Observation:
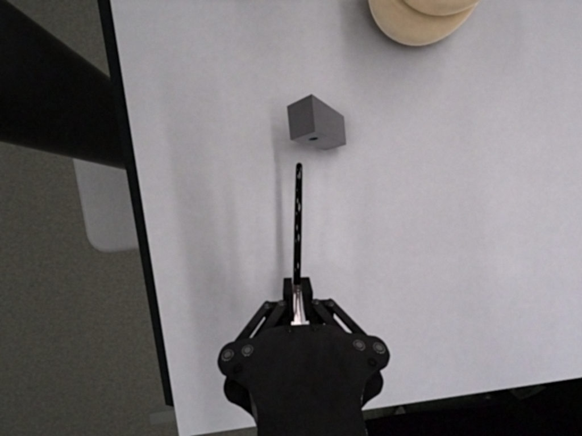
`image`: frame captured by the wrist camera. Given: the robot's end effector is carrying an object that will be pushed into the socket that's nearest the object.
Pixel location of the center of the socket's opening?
[313, 138]
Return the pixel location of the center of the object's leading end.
[299, 162]
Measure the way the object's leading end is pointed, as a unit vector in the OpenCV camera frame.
[0.01, -1.00, -0.09]
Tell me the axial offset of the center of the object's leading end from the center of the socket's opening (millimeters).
19.4
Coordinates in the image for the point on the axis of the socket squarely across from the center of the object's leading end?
[315, 162]
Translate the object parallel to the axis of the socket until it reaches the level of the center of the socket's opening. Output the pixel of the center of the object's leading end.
[296, 137]
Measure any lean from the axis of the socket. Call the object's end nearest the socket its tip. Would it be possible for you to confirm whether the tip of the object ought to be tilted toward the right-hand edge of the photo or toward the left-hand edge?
It ought to be tilted toward the left-hand edge.
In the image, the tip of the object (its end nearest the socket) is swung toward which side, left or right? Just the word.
right
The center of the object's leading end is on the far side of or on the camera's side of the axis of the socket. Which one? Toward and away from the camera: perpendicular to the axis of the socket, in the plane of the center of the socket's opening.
Camera's side
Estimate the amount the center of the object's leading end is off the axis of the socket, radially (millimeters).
15.9
